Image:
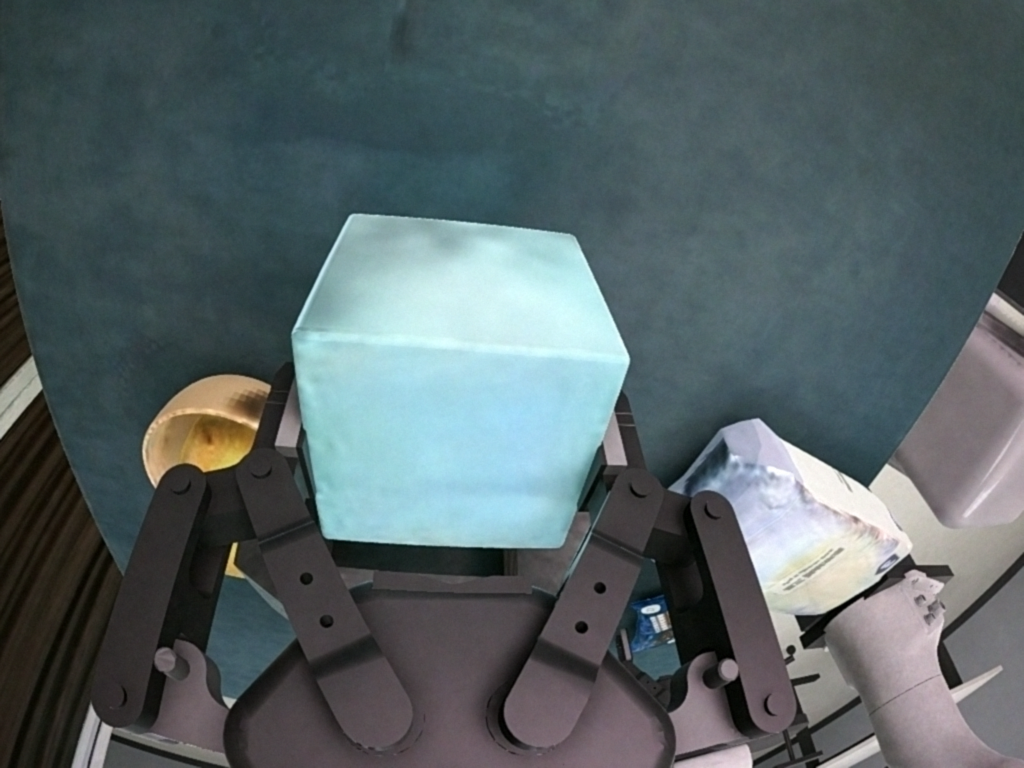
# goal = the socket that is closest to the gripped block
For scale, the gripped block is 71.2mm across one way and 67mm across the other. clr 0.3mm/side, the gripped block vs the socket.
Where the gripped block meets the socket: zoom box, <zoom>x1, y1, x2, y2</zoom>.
<zoom>210, 200, 720, 710</zoom>
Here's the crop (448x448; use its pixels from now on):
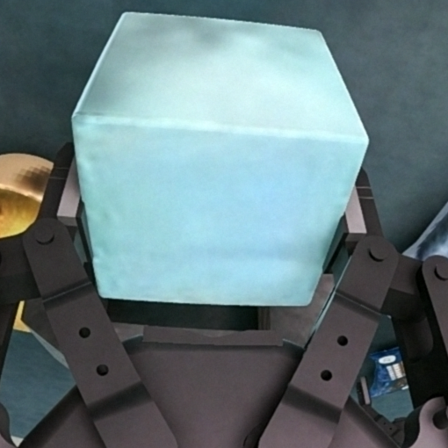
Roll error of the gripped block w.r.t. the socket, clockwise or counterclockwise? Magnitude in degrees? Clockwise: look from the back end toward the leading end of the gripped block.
Counterclockwise, 1°
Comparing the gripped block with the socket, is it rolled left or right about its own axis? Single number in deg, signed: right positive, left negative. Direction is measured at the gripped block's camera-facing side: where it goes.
1
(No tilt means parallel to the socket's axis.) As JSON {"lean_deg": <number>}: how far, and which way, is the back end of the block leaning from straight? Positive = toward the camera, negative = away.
{"lean_deg": -12}
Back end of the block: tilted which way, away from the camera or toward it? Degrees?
Away from the camera, 12°
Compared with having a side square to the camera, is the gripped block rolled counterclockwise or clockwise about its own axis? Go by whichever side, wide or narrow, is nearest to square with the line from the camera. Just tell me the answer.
Counterclockwise
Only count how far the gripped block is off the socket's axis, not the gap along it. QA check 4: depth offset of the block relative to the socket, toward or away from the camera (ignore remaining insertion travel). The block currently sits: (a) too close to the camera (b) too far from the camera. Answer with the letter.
a
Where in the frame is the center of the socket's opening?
(184,252)
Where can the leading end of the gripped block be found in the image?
(205,231)
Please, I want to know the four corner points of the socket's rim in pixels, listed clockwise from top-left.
(113,182), (265,193), (270,331), (89,319)
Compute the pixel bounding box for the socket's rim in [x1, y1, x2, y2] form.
[89, 182, 270, 331]
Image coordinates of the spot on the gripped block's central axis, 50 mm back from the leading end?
(215,121)
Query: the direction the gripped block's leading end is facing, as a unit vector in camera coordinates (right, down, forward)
[-0.15, 0.78, 0.61]
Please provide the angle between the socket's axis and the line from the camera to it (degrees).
28°
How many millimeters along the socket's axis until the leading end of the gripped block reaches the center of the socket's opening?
23.7 mm
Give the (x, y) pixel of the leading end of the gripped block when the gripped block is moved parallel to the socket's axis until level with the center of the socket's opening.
(202,260)
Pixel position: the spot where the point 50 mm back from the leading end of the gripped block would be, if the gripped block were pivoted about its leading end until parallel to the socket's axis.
(214,144)
